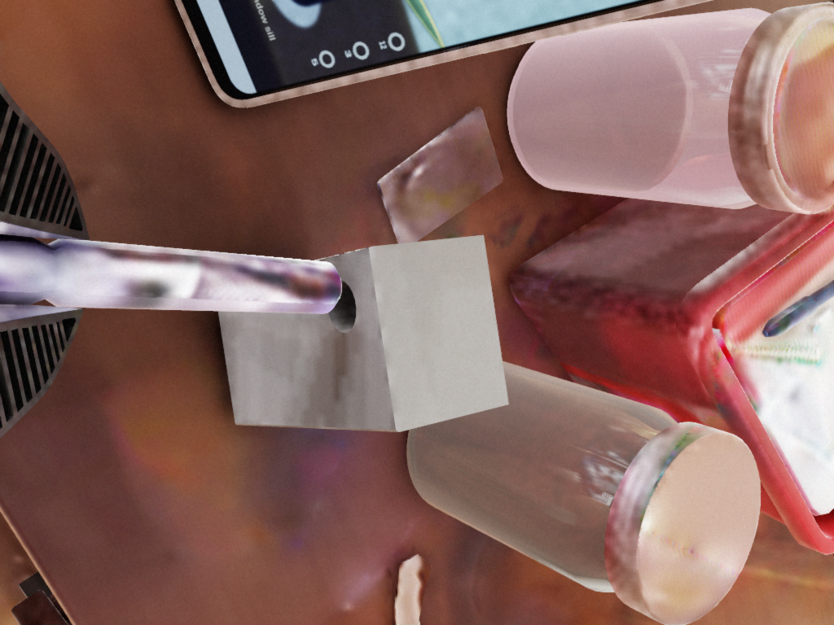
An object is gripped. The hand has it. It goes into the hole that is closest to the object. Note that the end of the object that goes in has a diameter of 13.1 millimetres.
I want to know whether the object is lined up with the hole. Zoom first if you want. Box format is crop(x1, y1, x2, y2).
crop(140, 150, 410, 420)
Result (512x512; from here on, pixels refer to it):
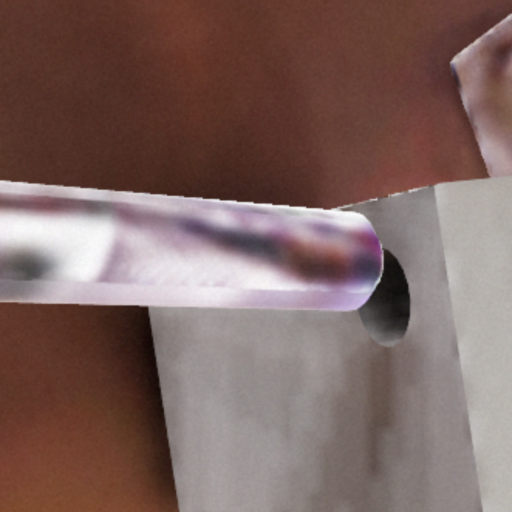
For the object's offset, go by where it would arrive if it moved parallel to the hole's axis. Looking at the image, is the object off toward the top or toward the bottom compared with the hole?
It's off toward the top of the image.
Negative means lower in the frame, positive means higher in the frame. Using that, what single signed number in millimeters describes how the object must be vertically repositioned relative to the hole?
-4.9 mm
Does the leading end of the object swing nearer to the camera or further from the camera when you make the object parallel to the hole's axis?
Nearer
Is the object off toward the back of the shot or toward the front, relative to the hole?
Toward the front
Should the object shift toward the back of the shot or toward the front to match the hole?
Toward the back
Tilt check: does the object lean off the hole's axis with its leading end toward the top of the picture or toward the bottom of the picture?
Down
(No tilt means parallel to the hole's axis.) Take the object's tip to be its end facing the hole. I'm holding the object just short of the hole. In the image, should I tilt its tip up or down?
Up
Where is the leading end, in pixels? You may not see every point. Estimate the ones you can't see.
(365, 262)
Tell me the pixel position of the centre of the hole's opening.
(382, 296)
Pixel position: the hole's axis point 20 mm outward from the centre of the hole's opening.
(252, 315)
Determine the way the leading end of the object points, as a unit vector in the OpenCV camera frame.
[0.76, 0.03, 0.65]
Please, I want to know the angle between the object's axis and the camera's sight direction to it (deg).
54 deg
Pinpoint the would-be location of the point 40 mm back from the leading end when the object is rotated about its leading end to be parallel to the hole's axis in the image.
(80, 299)
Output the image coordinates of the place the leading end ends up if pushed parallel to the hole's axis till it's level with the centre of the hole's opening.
(400, 257)
